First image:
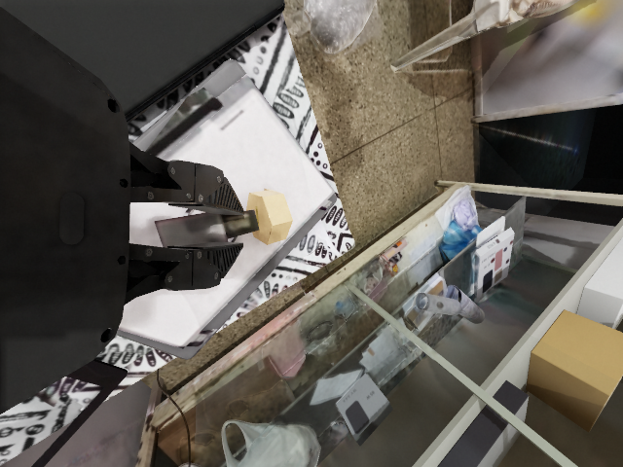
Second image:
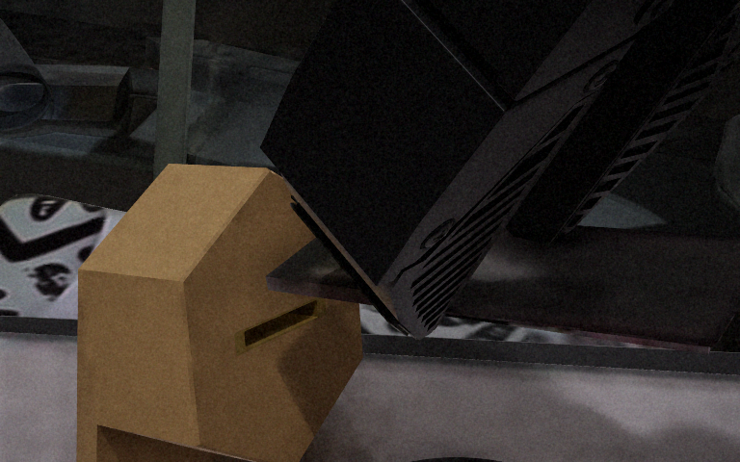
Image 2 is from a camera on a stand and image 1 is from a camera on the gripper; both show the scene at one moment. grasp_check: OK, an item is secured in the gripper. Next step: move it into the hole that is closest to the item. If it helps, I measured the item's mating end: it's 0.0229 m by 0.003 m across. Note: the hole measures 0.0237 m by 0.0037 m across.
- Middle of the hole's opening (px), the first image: (257, 218)
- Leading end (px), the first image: (257, 219)
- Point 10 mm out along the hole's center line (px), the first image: (249, 220)
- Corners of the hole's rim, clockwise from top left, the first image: (255, 208), (257, 209), (259, 229), (257, 228)
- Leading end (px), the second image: (296, 258)
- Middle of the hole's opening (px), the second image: (282, 323)
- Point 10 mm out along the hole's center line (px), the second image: (322, 329)
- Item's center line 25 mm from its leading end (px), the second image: (406, 267)
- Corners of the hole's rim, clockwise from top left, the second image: (244, 331), (316, 299), (318, 316), (245, 349)
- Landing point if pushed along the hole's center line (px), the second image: (262, 254)
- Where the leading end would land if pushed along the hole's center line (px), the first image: (264, 218)

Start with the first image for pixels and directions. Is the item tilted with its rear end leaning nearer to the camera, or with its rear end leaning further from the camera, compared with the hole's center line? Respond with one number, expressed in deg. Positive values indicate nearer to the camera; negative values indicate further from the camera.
0

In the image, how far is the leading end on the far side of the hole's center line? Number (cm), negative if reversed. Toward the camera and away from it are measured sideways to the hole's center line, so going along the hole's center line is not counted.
-1.59

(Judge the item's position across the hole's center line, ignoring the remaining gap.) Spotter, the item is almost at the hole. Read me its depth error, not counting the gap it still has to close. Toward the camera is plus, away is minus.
+15.9 mm

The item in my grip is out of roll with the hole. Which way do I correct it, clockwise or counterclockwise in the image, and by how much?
Clockwise, by 11°.

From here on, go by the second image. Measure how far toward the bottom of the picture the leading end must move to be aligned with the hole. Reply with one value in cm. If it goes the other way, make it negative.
1.31
